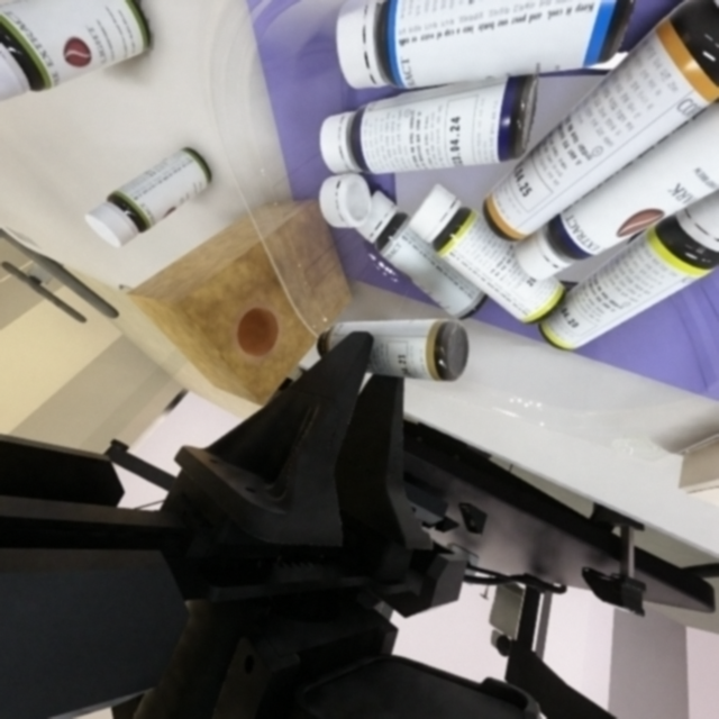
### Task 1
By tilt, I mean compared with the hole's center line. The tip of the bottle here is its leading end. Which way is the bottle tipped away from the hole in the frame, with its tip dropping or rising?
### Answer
dropping
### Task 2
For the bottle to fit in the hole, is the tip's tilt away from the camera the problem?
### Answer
Yes
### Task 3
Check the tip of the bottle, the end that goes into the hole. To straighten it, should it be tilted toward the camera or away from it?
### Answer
Toward the camera
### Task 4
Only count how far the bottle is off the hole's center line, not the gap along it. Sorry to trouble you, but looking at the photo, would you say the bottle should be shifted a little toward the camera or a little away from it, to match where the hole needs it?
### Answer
toward
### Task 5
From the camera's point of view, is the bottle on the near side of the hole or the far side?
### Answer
The far side.
